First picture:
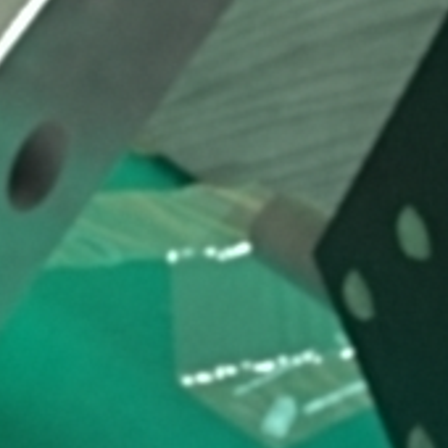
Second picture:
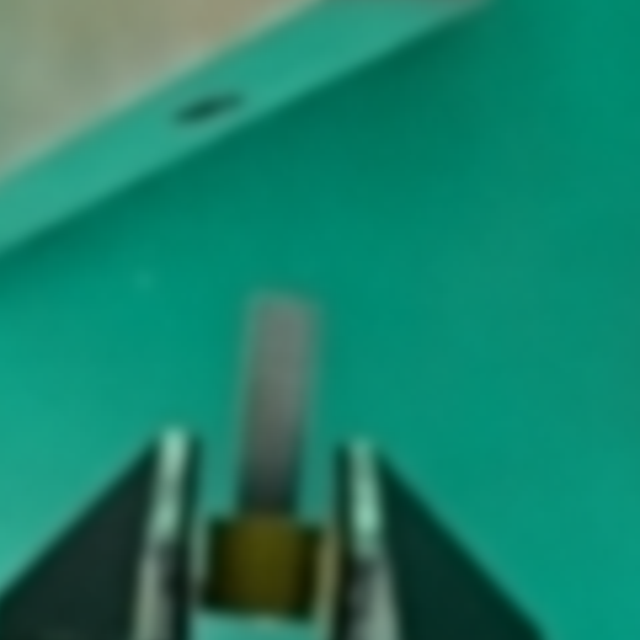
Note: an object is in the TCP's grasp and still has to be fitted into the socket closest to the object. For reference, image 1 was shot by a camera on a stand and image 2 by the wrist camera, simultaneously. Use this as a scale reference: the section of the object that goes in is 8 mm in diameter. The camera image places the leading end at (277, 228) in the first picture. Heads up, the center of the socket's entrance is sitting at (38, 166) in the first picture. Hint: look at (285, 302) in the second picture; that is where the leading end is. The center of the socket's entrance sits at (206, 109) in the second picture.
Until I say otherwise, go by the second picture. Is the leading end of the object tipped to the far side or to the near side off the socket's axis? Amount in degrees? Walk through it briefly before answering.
If it were straight, the object would be seen about 85° from end-on
It's seen about 80° from end-on
Its rear end leans 85 - 80 = 5° to the near side, so its leading end points to the far side
Final answer: Far side, 5°
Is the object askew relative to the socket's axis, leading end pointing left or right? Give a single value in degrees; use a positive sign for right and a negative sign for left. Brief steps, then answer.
Leading end at (285, 302)
30 mm back along its center line: (262, 549)
If it were straight, that would be at (359, 538)
The difference has a component of 95.8 px left
At about 8.34 px/mm, that's 95.8 / 8.34 = 11.5 mm
Its rear end leans asin(11.5 / 30) = 23° that way, so its leading end points right
Final answer: 23
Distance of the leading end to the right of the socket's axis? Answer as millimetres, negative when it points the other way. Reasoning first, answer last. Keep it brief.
Leading end at (285, 302), socket at (206, 109)
Gap along the axis ≈ 26.8 mm
Pushed straight in, it lands at (221, 95)
Its miss has a component of 18.4 px right
Scale that way ≈ 7.99 px/mm
Offset = 18.4 / 7.99 = 2.3 mm
Final answer: 2.3
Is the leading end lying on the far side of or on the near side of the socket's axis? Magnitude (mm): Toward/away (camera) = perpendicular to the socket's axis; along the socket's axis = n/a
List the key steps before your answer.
The second picture: leading end at (285, 302), socket at (206, 109)
The first picture: leading end at (277, 228), socket at (38, 166)
Let g be the gap along the axis, d the offset away from the second picture's camera, and s the offset to the right in the second picture
s ≈ 2.3 mm
In the second picture it looks 25.1 mm out along the axis: 0.98 g + 0.22 d = 25.1
In the first picture it looks -5.5 mm across the axis (down is positive): 0.89 d - 0.46 s = -5.5
Solving: g = 26.7 mm, d = -5.0 mm
Final answer: Near side, 5.0 mm
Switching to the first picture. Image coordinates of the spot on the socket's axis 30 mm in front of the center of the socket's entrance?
(279, 292)
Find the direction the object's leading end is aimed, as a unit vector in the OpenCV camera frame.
[-0.62, -0.52, 0.59]
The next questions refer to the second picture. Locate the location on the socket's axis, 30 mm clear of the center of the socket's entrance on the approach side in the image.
(276, 335)
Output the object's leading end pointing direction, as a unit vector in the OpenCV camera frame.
[0.08, -0.98, 0.21]
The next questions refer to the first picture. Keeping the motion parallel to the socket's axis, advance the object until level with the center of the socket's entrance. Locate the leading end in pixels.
(60, 117)
